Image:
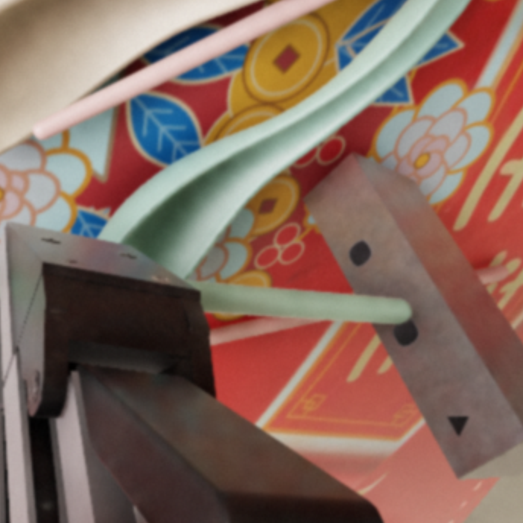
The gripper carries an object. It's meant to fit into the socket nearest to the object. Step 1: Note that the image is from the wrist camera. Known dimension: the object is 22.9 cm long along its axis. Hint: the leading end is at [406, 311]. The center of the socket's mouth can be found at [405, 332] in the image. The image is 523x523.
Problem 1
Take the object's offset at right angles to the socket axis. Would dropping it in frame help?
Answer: Yes

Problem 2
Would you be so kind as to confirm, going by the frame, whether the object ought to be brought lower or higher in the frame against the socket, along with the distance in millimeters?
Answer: Lower, 5 mm

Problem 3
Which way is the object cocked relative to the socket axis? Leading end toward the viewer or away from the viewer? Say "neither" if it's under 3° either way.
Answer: toward

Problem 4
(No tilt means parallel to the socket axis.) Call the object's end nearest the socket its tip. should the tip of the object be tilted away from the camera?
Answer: yes

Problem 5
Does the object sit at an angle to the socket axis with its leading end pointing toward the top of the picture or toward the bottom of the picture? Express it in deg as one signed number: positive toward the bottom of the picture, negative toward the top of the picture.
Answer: -6

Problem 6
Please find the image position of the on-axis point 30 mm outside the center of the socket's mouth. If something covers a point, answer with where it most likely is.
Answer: [340, 319]

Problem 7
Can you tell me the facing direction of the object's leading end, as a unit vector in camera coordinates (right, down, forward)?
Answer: [0.86, 0.07, 0.50]

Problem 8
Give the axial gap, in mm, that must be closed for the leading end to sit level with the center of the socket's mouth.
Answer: 3 mm

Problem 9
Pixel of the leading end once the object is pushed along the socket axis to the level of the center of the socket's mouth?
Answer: [411, 313]

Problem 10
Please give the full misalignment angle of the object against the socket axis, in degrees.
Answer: 14°
